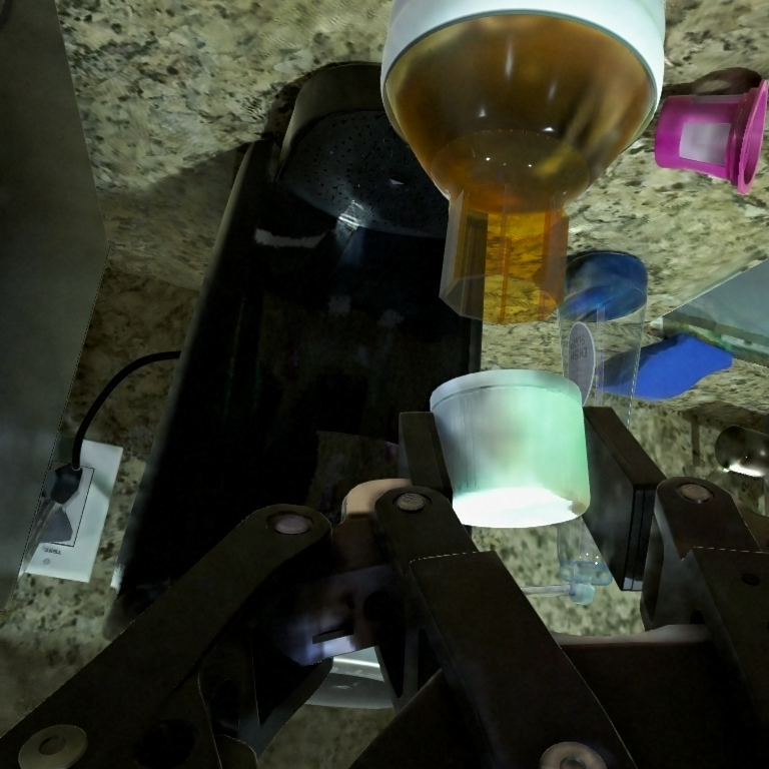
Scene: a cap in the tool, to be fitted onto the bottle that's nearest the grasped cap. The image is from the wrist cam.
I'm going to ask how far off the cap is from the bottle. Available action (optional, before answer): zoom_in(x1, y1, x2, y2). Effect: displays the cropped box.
zoom_in(310, 240, 640, 570)
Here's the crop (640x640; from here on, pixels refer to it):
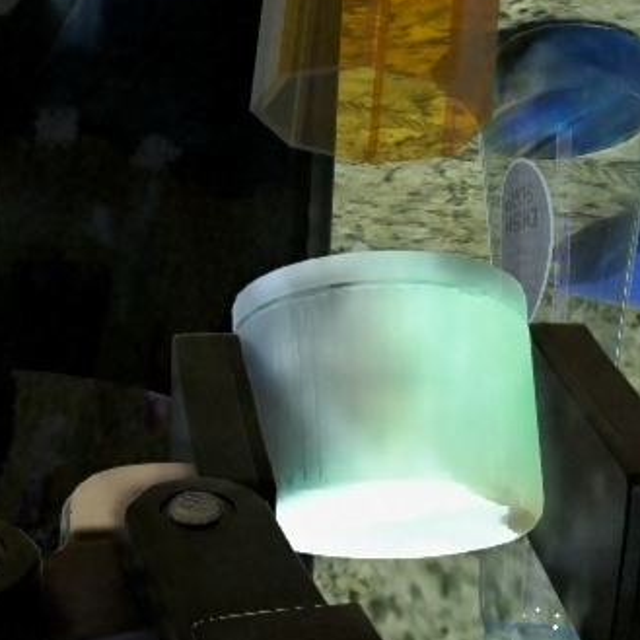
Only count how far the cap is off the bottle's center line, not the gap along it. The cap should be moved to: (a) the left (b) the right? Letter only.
a
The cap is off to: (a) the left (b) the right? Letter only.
b
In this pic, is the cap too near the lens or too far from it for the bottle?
Too far
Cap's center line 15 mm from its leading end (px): x=381, y=438
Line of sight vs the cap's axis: 68°
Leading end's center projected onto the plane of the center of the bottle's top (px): x=392, y=129
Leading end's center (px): x=376, y=306
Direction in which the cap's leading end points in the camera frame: [0.02, -0.92, 0.39]
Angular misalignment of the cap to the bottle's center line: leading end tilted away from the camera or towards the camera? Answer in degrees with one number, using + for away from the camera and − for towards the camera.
4
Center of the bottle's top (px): x=368, y=116
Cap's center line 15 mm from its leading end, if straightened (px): x=364, y=440
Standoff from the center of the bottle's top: 21 mm
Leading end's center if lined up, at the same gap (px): x=351, y=296
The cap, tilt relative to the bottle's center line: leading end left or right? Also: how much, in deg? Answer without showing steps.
7° left
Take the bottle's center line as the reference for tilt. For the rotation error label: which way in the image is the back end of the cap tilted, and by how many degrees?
Right, 7°
